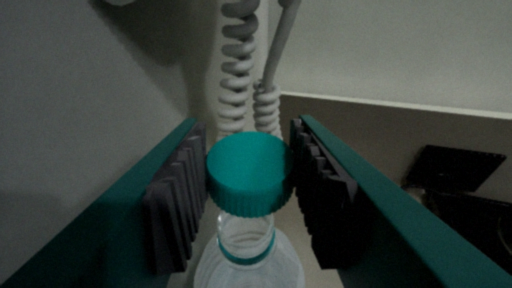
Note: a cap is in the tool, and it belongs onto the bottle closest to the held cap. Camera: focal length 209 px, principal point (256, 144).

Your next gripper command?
Move the cap 3.4 mm to the left and 5.4 mm away from the viewer. Then guide it straight on.
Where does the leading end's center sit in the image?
(251, 180)
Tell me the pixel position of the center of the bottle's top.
(245, 219)
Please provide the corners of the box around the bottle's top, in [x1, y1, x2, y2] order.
[216, 196, 273, 247]
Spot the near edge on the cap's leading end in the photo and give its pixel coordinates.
(254, 218)
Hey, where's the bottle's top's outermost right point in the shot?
(273, 216)
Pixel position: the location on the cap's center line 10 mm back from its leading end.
(250, 160)
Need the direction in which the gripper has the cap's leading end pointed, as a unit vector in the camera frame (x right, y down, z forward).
[0.00, 0.78, 0.62]
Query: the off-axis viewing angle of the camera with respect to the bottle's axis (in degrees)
33 degrees
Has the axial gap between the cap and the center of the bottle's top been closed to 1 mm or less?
No
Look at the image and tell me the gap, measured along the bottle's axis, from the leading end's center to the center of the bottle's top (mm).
33.3 mm
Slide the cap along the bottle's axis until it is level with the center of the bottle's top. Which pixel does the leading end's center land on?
(252, 228)
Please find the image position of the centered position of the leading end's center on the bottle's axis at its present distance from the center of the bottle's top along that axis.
(241, 170)
